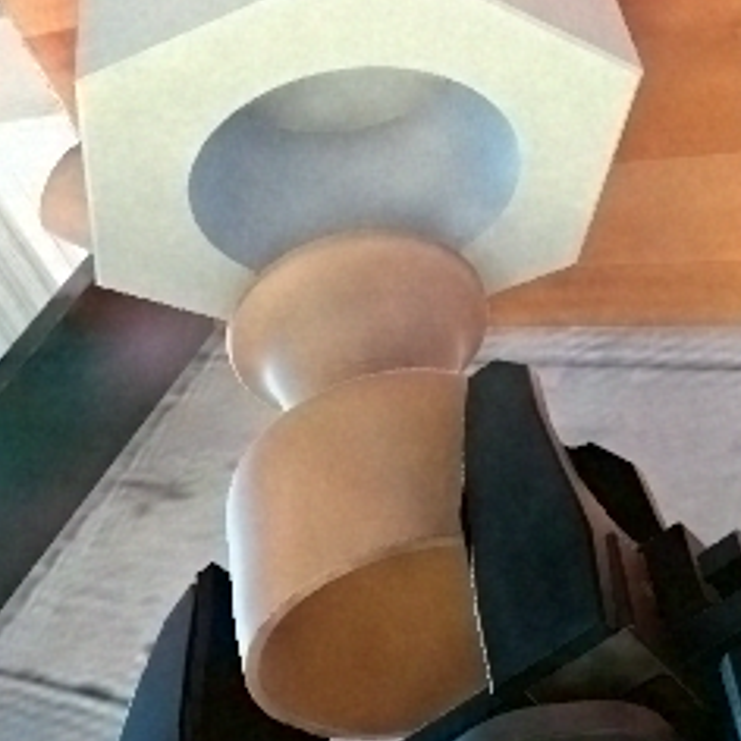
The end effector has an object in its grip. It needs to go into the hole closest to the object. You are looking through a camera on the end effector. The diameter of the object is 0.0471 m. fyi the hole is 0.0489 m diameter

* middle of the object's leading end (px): (359, 325)
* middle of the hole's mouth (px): (357, 186)
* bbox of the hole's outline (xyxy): [187, 66, 521, 284]
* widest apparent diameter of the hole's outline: 335 px
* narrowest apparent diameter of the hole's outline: 214 px
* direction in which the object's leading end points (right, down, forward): [-0.18, -0.58, 0.79]
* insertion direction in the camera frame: [-0.14, -0.71, 0.69]
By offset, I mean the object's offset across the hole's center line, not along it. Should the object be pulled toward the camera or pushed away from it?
pulled
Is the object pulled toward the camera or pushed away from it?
pushed
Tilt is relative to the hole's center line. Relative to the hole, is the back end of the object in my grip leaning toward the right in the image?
Yes
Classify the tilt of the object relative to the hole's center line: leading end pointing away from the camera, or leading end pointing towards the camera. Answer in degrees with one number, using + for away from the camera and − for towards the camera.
9
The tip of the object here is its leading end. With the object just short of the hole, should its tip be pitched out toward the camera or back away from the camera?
Out toward the camera
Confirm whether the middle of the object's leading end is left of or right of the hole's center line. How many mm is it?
left, 2.7 mm
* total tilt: 10 degrees
